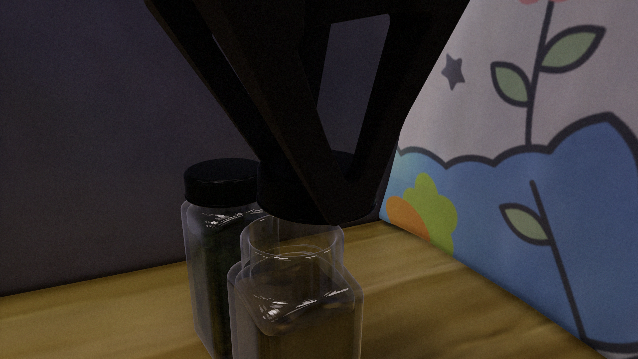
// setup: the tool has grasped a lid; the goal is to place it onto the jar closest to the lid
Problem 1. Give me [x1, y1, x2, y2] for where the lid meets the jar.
[170, 109, 420, 359]
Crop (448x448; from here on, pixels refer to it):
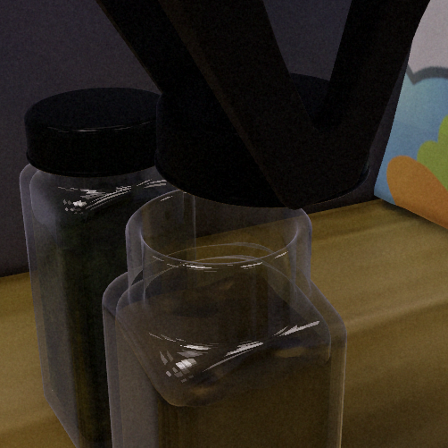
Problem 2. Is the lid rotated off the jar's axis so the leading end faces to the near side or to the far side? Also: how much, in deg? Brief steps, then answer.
If it were straight, the lid would be seen about 68° from end-on
It's seen about 67° from end-on
Its rear end leans 68 - 67 = 1° to the near side, so its leading end points to the far side
Answer: 1° to the far side
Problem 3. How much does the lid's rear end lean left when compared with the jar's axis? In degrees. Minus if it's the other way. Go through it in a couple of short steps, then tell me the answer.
Leading end at (262, 160)
10 mm back along its center line: (264, 114)
If it were straight, that would be at (263, 114)
The difference has a component of 1.4 px right
At about 5.02 px/mm, that's 1.4 / 5.02 = 0.3 mm
Its rear end leans asin(0.3 / 10) = 2° that way, so its leading end points left
Answer: -2
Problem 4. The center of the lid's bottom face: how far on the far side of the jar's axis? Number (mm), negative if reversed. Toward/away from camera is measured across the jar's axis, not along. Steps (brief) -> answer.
Leading end at (262, 160), jar at (219, 220)
Gap along the axis ≈ 11.2 mm
Pushed straight on, it lands at (262, 210)
Its miss has a component of 10.0 px to the far side
Scale that way ≈ 2.2 px/mm
Offset = 10.0 / 2.2 = 4.5 mm
Answer: 4.5
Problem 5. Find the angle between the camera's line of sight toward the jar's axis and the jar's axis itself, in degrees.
63
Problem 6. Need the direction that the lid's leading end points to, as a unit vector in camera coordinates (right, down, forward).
[-0.04, 0.94, 0.34]
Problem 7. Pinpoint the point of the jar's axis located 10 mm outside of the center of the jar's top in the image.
(218, 175)
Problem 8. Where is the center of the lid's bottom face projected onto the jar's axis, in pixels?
(218, 169)
